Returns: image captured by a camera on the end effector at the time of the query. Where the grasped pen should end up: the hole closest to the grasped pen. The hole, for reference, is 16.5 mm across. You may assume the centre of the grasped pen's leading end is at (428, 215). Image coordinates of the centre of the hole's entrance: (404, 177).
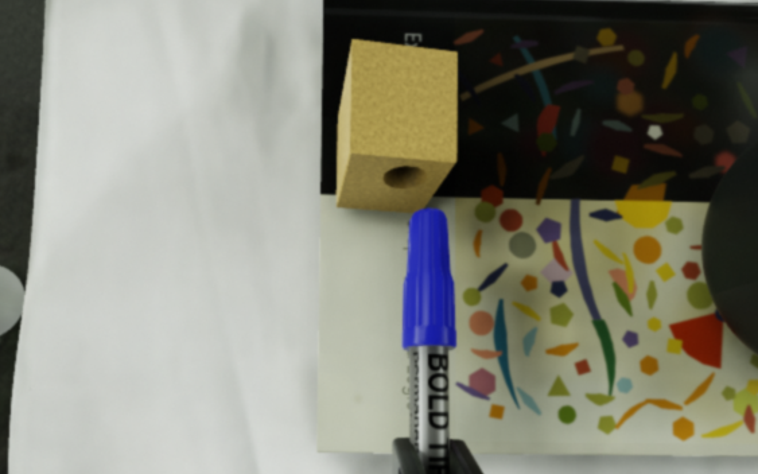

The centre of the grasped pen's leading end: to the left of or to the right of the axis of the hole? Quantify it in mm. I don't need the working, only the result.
8.7 mm right
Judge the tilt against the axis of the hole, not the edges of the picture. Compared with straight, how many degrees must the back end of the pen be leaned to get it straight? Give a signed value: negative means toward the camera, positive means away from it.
+2°
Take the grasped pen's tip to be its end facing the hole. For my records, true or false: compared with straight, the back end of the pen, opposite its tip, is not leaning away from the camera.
True
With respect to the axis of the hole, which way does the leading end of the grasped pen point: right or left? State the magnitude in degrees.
1 deg left
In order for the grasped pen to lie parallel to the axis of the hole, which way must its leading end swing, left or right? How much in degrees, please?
1 deg right
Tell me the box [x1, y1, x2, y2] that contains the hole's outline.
[382, 165, 427, 188]
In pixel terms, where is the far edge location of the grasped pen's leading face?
(427, 223)
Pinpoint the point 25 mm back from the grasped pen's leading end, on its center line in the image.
(428, 281)
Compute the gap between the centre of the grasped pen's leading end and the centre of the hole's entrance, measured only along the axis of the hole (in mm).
15.1
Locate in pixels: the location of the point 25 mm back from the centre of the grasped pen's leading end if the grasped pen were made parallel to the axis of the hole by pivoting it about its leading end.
(427, 281)
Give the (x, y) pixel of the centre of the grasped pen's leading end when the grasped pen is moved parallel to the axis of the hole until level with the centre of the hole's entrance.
(428, 175)
